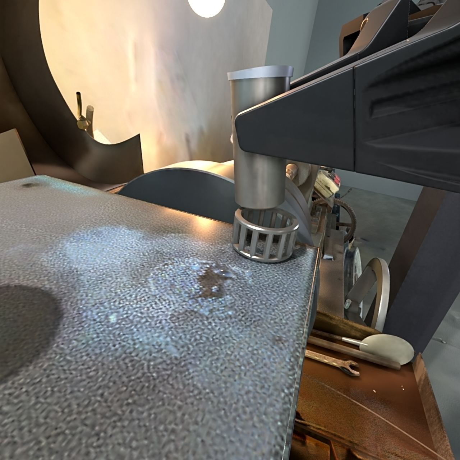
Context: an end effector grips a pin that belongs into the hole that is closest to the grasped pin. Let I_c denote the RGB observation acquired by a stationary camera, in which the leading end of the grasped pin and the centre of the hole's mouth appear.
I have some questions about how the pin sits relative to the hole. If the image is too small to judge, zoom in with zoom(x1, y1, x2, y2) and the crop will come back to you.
zoom(200, 30, 430, 260)
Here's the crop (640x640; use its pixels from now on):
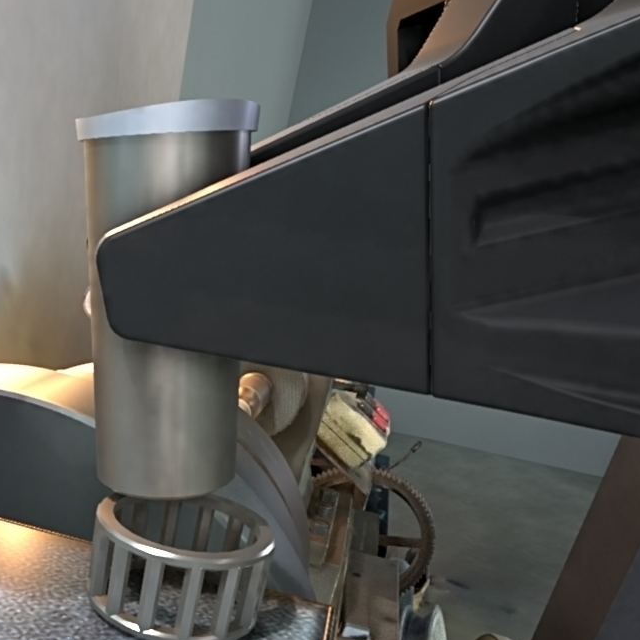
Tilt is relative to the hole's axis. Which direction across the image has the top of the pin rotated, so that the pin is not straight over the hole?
Left
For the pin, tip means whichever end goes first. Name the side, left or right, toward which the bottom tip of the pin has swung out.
right
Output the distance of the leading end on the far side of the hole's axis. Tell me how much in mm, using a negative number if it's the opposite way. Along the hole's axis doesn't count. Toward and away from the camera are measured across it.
7
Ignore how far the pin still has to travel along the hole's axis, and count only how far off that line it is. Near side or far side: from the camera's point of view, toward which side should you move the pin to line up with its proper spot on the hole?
Near side
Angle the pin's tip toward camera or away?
toward
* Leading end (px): (165, 475)
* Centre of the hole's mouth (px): (186, 519)
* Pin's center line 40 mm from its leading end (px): (166, 164)
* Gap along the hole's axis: 3 mm
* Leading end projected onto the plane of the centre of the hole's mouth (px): (162, 496)
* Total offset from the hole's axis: 8 mm
